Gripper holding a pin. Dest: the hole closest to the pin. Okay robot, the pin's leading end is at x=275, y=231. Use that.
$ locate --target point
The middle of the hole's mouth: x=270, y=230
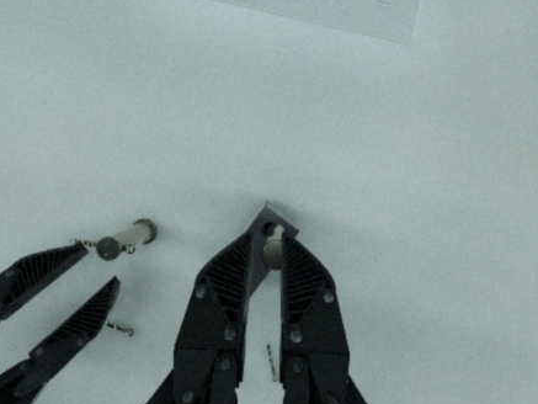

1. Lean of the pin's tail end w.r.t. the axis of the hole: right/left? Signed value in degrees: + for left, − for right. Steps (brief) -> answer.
Leading end at x=275, y=231
50 mm back along its center line: x=276, y=249
If it were straight, that would be at x=276, y=249
The difference has a component of 0.1 px right
At about 1.59 px/mm, that's 0.1 / 1.59 = 0.1 mm
Its tail end leans asin(0.1 / 50) = 0° that way
Answer: 0
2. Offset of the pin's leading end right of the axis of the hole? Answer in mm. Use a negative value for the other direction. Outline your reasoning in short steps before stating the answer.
Leading end at x=275, y=231, hole at x=270, y=230
Gap along the axis ≈ 14.1 mm
Pushed straight in, it lands at x=275, y=227
Its miss has a component of 5.5 px right
Scale that way ≈ 1.16 px/mm
Offset = 5.5 / 1.16 = 4.7 mm
Answer: 4.7
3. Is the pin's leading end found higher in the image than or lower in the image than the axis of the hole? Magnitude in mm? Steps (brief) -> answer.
Leading end at x=275, y=231, hole at x=270, y=230
Gap along the axis ≈ 14.1 mm
Pushed straight in, it lands at x=275, y=227
Its miss has a component of 2.7 px up in the image
Scale that way ≈ 1.16 px/mm
Offset = 2.7 / 1.16 = 2.3 mm
Answer: higher, 2.3 mm
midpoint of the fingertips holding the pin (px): x=276, y=248
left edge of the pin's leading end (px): x=267, y=231
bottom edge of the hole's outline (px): x=270, y=238
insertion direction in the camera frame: [0.00, -0.02, 1.00]
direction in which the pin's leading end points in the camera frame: [0.00, -0.01, 1.00]
